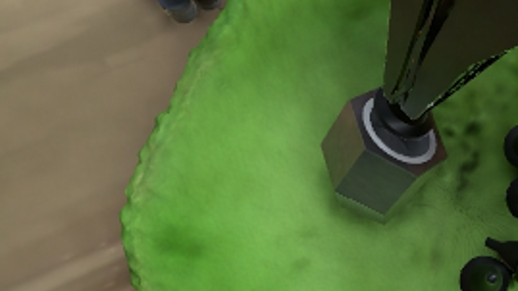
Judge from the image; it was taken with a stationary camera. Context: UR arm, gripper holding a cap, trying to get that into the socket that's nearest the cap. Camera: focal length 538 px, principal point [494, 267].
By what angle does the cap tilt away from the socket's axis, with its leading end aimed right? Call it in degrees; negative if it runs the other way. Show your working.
Leading end at [400, 116]
10 mm back along its center line: [418, 91]
If it were straight, that would be at [420, 90]
The difference has a component of 1.0 px left
At about 4.37 px/mm, that's 1.0 / 4.37 = 0.2 mm
Its tail end leans asin(0.2 / 10) = 1° that way, so its leading end points right
=> 1
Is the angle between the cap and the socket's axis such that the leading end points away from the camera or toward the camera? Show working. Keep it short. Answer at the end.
Leading end at [400, 116]
10 mm back along its center line: [418, 91]
If it were straight, that would be at [420, 90]
The difference has a component of 2.1 px toward the camera
At about 2.45 px/mm, that's 2.1 / 2.45 = 0.9 mm
Its tail end leans asin(0.9 / 10) = 5° that way, so its leading end points away from the camera
=> Away
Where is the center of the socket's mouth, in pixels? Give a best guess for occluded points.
[401, 129]
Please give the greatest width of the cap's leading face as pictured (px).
65 px
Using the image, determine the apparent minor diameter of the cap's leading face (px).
43 px
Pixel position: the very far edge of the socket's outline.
[413, 112]
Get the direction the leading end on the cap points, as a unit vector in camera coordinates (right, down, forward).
[-0.55, 0.39, 0.74]
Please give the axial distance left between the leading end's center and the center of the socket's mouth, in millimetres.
2.8 mm
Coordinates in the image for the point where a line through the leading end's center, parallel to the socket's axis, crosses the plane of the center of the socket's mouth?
[395, 123]
